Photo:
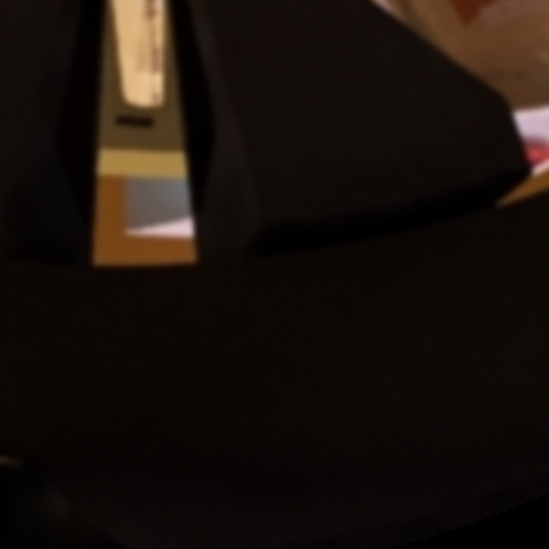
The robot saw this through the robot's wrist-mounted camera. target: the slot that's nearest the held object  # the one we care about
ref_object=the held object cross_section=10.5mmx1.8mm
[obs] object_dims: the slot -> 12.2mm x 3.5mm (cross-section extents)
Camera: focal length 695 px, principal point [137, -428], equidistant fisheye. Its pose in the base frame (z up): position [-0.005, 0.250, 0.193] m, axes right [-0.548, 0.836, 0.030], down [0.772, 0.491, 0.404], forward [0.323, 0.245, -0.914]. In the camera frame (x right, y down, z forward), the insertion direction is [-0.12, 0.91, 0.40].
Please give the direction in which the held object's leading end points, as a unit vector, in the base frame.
[0.82, 0.57, -0.03]
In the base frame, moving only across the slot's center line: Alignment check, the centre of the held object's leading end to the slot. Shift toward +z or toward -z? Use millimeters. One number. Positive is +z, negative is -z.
-5.6
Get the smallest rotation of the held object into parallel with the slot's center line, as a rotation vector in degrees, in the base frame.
[1, -2, -9]
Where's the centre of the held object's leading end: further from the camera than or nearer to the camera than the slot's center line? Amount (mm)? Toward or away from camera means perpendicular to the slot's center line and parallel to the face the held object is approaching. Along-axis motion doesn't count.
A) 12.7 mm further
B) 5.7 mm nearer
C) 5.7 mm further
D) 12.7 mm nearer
B
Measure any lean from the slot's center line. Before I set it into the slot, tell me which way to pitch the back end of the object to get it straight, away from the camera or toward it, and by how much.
Away from the camera by 5°
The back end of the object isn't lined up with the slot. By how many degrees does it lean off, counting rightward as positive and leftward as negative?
-7°
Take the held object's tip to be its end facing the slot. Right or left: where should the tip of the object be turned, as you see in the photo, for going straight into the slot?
left
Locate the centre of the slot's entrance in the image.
[134, 121]
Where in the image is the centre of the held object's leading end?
[143, 103]
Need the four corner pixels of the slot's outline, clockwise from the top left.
[115, 115], [154, 117], [154, 127], [115, 125]
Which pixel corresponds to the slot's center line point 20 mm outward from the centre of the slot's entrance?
[143, 99]
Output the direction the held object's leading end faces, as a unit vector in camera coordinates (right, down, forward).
[0.02, 0.90, 0.43]
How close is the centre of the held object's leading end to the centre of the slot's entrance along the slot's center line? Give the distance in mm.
Hard to tell at this size: roughly 14 to 39 mm. A closer look would settle it.
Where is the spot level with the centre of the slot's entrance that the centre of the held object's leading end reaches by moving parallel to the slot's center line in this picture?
[131, 136]
